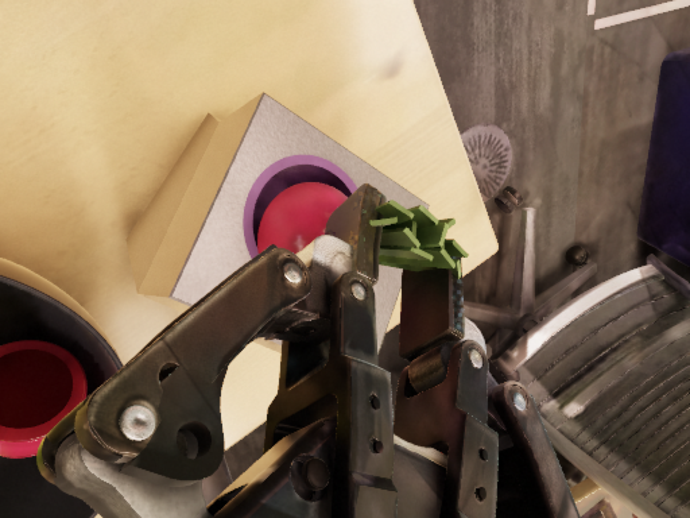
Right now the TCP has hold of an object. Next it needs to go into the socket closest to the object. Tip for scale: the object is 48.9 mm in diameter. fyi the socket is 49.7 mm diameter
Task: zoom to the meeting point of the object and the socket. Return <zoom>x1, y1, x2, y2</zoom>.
<zoom>160, 40, 530, 410</zoom>
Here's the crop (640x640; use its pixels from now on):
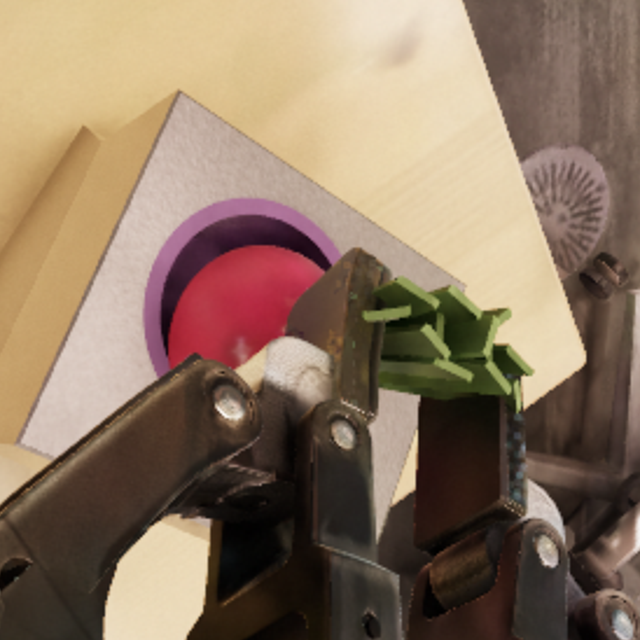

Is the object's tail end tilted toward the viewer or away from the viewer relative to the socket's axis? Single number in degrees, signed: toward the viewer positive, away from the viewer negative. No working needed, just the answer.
+2

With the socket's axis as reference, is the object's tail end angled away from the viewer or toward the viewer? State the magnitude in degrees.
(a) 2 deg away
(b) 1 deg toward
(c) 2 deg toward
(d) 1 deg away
c
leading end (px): (266, 351)
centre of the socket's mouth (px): (260, 321)
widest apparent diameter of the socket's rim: 214 px
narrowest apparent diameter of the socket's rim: 186 px
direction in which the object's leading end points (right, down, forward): [-0.51, 0.01, 0.86]
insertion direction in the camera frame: [-0.54, 0.03, 0.84]
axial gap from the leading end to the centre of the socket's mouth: 0.9 mm
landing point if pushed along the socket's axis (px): (264, 351)
